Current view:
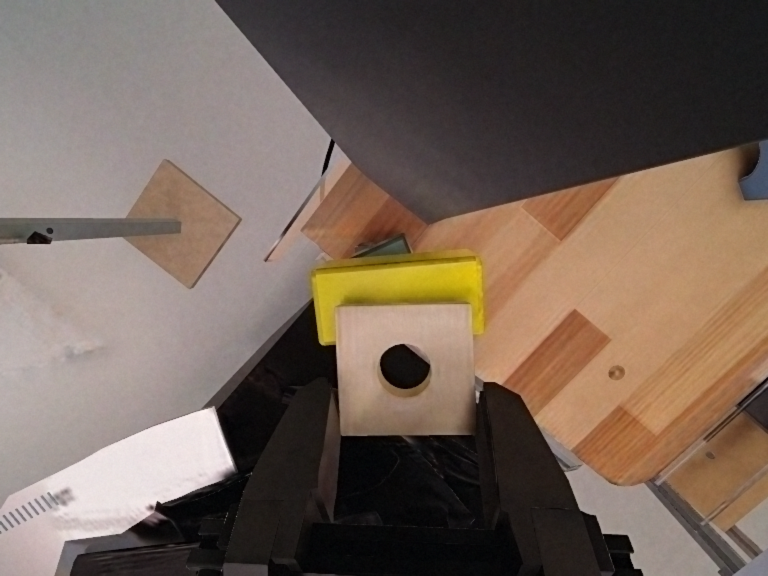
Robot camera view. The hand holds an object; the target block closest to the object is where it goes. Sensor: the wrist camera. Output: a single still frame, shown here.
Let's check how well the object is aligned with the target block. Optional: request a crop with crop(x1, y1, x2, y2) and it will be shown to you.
crop(230, 170, 590, 530)
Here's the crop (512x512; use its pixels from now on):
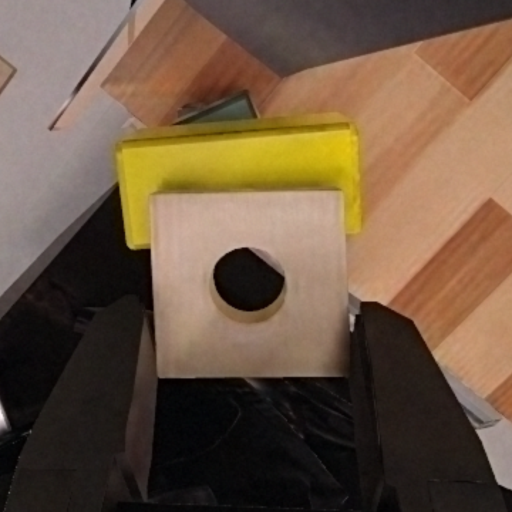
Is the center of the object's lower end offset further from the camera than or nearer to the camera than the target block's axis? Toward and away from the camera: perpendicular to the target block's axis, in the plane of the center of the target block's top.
further
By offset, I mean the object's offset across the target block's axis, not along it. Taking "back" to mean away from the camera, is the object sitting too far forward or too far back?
too far back
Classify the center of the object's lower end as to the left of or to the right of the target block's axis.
right
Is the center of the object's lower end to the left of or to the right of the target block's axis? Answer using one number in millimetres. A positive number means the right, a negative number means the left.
4.0
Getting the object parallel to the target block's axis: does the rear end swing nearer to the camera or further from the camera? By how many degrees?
9 degrees further
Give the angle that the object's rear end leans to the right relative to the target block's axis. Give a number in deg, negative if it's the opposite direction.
-2
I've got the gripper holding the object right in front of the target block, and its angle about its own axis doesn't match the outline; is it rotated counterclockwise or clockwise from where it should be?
It's rotated 2° clockwise from where it should be.
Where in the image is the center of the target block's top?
(238, 188)
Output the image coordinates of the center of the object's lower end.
(250, 274)
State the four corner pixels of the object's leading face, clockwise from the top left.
(156, 190), (339, 184), (345, 359), (164, 361)
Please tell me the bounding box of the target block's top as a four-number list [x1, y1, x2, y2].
[112, 121, 363, 251]
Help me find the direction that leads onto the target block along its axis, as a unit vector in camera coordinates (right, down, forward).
[0.06, -0.18, 0.98]
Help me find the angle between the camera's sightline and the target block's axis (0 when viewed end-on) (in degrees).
13
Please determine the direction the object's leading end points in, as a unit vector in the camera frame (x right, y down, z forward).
[0.08, -0.03, 1.00]
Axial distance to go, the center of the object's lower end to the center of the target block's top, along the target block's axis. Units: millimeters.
Unclear from nearly end-on: roughly 2 to 16 mm. A side view would settle it.
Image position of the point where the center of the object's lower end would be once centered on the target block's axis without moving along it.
(237, 194)
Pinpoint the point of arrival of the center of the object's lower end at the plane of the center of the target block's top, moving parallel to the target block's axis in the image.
(250, 265)
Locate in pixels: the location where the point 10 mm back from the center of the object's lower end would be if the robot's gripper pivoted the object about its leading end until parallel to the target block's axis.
(249, 290)
